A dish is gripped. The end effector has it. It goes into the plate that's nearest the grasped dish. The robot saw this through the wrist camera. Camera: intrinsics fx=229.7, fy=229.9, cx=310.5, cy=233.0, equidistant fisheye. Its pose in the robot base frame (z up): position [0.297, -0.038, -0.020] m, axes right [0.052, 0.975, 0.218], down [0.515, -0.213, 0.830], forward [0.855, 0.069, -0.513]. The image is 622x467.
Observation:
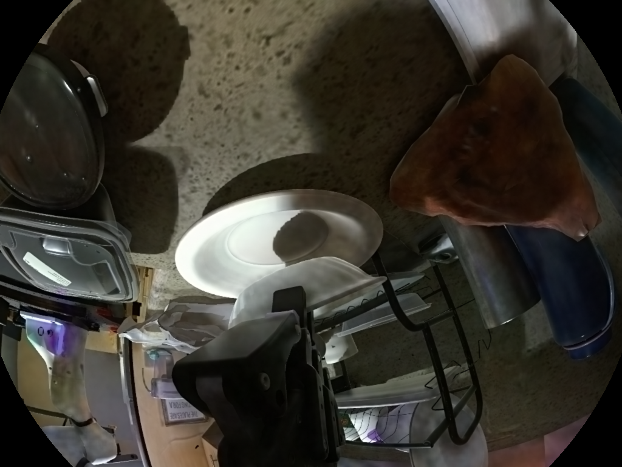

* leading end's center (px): (288, 279)
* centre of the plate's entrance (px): (283, 267)
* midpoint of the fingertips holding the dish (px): (294, 297)
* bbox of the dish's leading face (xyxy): [239, 255, 335, 299]
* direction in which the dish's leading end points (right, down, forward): [-0.39, -0.85, 0.36]
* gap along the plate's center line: 16.1 mm
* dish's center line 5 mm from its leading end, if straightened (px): (289, 284)
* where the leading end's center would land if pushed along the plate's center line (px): (285, 266)
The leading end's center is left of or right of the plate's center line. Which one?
right
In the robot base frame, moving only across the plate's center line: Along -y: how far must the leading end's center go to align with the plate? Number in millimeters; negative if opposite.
+3.2
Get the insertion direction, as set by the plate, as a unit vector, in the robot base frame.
[0.00, 0.00, -1.00]
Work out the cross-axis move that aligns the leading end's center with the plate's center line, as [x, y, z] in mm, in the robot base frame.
[3.2, -3.2, 0.0]
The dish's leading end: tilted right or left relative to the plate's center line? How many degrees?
11° left
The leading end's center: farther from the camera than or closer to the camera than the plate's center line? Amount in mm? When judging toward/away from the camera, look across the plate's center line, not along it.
Unclear from this view: probably between 6.0 mm closer and 5.0 mm farther. I'd look again from closer, or from another side.
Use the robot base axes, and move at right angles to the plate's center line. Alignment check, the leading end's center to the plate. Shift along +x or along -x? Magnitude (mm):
Hard to tell from this view: somewhere between 1.0 mm +x and 12.0 mm +x. A closer look or another angle would help.
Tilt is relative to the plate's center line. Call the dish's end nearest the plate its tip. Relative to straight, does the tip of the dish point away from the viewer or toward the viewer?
toward
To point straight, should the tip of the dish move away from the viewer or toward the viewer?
away
